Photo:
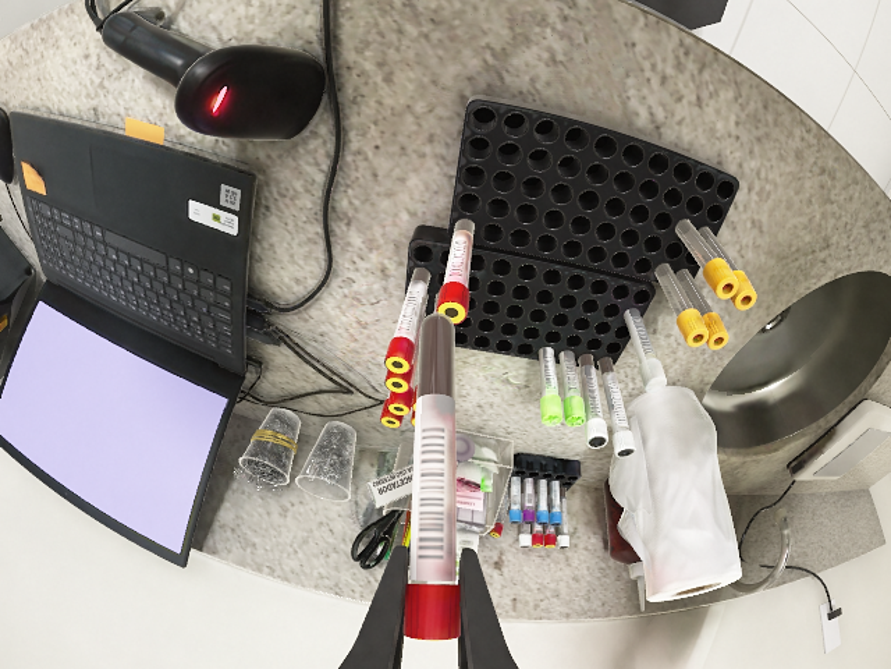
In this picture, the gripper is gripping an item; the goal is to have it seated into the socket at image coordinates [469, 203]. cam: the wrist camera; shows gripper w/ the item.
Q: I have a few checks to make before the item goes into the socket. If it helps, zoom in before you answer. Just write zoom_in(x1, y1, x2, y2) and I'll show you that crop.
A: zoom_in(320, 160, 670, 510)
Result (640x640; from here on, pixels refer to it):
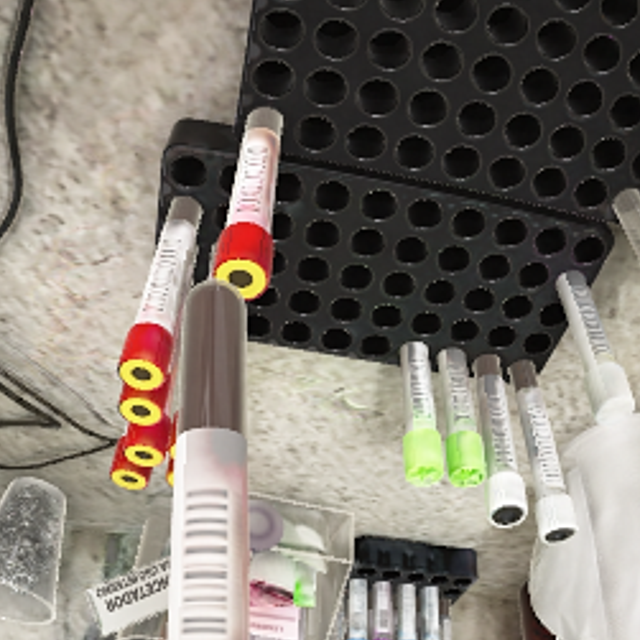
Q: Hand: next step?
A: Tilt the item's tail end 7° to the left and 10° toward the viewer, pivoting on its leading end. Move the item 5.8 mm to the right and 4.2 mm away from the viewer. Then slide it straight in.
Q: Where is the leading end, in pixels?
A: (215, 285)
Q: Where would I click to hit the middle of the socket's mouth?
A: (273, 79)
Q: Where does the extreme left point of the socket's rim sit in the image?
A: (253, 75)
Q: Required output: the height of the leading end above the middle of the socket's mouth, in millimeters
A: 114.3 mm
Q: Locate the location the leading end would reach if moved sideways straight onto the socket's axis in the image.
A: (240, 305)
